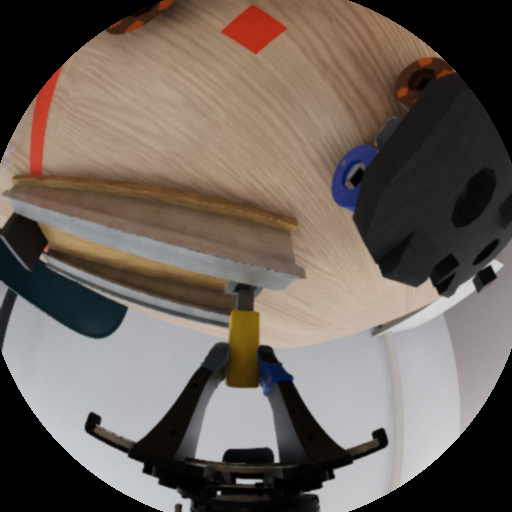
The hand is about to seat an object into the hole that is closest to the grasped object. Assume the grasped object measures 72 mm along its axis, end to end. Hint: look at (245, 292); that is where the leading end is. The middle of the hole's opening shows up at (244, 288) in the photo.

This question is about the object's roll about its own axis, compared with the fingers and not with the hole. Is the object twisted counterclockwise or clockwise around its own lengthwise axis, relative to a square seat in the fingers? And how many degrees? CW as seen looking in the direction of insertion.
Hard to tell from this view: somewhere between 22 degrees clockwise and 9 degrees counterclockwise. A closer look or another angle would help.

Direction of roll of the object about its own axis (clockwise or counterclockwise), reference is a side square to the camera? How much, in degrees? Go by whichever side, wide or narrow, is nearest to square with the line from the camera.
Can't tell exactly from this view: probably between 15 degrees clockwise and 16 degrees counterclockwise. I'd look again from closer, or from another side.

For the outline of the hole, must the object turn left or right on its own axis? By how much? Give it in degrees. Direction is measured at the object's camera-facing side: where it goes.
Unclear from this view: somewhere between 9 degrees left and 22 degrees right. A closer look or another angle would help.

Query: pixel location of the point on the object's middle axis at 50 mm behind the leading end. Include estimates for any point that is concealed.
(242, 356)

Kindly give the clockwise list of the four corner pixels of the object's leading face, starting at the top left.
(239, 288), (253, 290), (250, 296), (237, 294)

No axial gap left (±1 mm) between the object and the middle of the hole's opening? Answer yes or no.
no

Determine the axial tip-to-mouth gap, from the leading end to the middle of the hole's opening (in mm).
3.1 mm

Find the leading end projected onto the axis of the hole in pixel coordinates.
(244, 292)

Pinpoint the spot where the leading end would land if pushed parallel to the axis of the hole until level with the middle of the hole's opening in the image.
(245, 289)

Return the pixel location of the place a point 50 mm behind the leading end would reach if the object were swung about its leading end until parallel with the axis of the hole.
(243, 356)
